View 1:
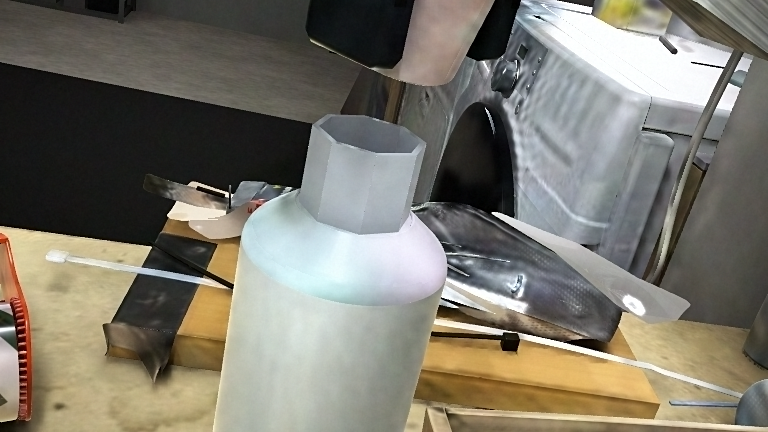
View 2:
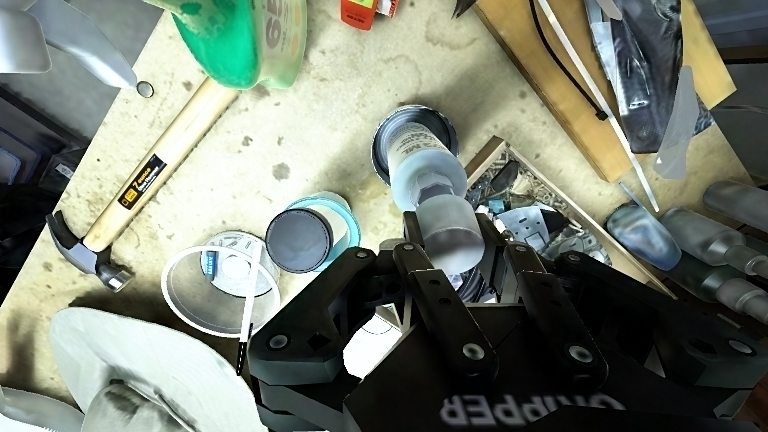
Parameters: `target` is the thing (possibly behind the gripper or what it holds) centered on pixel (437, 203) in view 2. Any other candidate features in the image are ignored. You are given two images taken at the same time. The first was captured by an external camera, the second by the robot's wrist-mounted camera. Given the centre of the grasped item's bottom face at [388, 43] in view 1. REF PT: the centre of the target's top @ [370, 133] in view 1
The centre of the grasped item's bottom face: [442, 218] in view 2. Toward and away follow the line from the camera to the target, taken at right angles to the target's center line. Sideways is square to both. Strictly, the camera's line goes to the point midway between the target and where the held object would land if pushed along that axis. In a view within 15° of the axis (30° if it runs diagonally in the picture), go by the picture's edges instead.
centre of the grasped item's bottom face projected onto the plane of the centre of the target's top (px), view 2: [436, 203]
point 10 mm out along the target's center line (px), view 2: [440, 209]
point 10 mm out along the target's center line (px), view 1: [378, 92]

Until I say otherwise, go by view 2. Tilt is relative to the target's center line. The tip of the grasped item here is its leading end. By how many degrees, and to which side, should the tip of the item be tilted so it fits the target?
8° to the left

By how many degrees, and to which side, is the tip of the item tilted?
8° to the right
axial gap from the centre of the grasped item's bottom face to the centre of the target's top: 0.0214 m

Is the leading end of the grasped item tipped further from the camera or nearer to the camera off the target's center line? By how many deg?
15 deg nearer
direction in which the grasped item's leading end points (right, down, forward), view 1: [-0.39, 0.73, 0.56]
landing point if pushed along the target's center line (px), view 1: [369, 134]
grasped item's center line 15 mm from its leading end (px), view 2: [447, 238]
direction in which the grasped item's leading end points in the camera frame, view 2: [0.00, -0.64, 0.77]
